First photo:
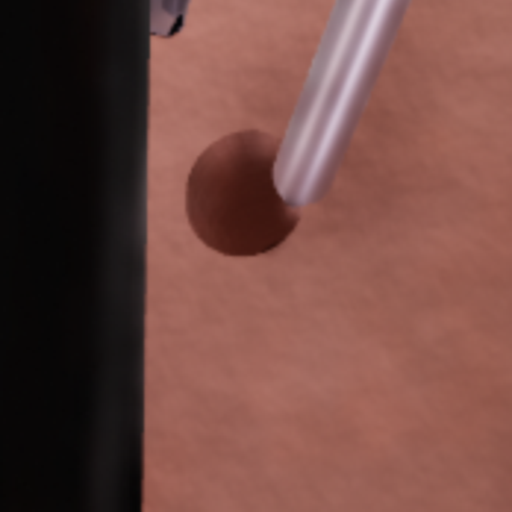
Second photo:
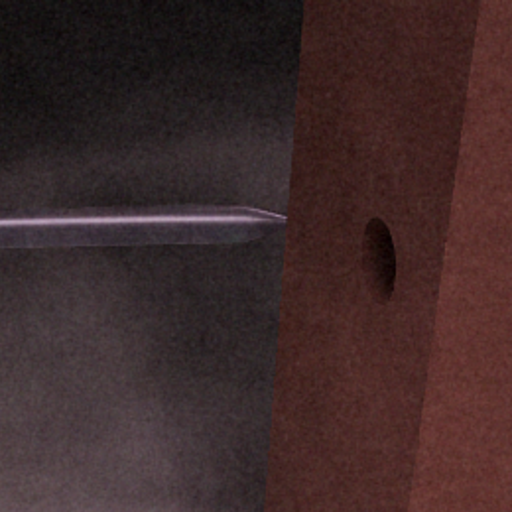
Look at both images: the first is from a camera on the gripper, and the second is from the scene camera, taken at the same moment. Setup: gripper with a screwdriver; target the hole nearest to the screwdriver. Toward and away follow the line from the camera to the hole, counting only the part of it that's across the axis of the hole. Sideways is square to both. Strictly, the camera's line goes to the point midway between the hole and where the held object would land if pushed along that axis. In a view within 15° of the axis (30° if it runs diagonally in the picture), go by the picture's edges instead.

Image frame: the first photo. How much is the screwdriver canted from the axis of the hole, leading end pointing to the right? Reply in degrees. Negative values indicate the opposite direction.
-16.6

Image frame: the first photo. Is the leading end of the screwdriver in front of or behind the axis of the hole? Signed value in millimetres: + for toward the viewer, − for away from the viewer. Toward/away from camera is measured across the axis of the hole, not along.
5.3

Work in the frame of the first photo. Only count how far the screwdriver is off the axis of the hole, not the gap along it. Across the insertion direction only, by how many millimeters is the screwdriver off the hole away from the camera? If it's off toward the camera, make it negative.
-5.3 mm
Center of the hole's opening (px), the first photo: [246, 192]
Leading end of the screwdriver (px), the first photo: [293, 198]
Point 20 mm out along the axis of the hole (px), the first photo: [200, 100]
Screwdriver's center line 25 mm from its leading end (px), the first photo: [351, 49]
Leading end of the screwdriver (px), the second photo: [286, 221]
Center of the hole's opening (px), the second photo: [378, 261]
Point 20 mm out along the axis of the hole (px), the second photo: [199, 282]
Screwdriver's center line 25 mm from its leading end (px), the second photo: [59, 230]
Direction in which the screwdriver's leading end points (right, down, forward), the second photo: [0.98, -0.01, -0.20]
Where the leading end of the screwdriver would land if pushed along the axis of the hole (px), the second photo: [364, 212]
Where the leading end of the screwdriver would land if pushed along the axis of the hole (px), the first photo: [310, 236]

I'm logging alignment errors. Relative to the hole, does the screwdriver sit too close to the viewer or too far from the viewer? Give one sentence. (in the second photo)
It sits too far from the viewer.
